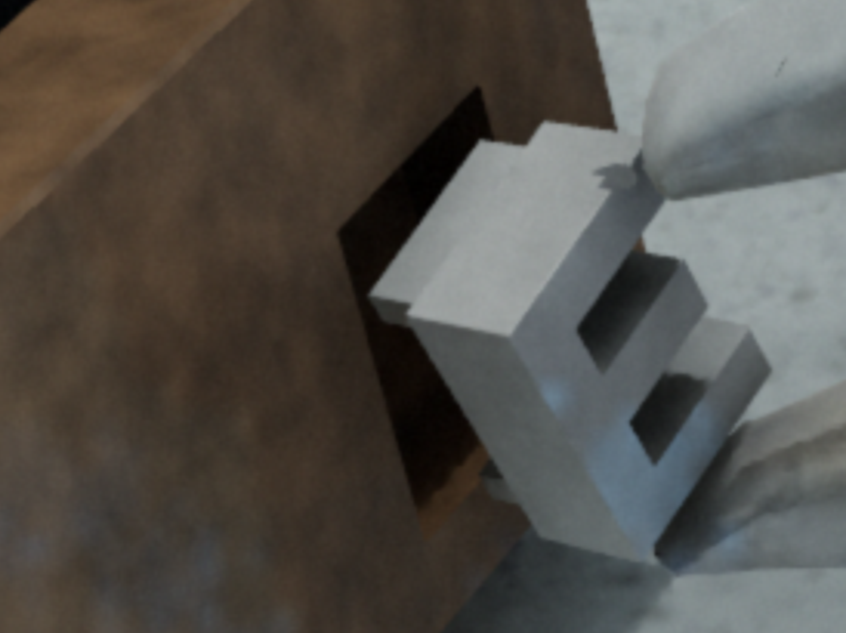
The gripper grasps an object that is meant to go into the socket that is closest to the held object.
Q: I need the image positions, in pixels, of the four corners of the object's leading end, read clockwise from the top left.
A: (478, 137), (597, 346), (491, 499), (364, 295)
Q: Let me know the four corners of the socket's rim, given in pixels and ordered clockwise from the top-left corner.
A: (479, 83), (558, 391), (425, 544), (336, 231)
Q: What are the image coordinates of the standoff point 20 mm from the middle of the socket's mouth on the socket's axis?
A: (659, 330)
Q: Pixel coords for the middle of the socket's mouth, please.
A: (452, 314)
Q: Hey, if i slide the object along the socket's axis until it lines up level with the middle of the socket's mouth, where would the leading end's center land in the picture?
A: (448, 319)
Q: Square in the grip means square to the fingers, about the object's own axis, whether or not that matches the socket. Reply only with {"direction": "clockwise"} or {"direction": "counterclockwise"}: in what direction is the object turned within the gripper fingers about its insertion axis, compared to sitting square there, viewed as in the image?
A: {"direction": "counterclockwise"}
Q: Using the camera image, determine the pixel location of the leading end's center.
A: (485, 322)
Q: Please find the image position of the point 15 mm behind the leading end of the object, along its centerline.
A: (627, 350)
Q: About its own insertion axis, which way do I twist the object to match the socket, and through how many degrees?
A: Clockwise, through 17 degrees.
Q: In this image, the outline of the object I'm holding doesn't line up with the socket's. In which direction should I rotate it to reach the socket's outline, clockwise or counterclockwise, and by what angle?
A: Clockwise, 17°.
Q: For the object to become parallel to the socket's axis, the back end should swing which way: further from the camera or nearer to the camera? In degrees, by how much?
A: further, 7°
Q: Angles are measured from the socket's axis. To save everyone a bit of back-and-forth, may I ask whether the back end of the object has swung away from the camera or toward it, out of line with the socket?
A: Toward
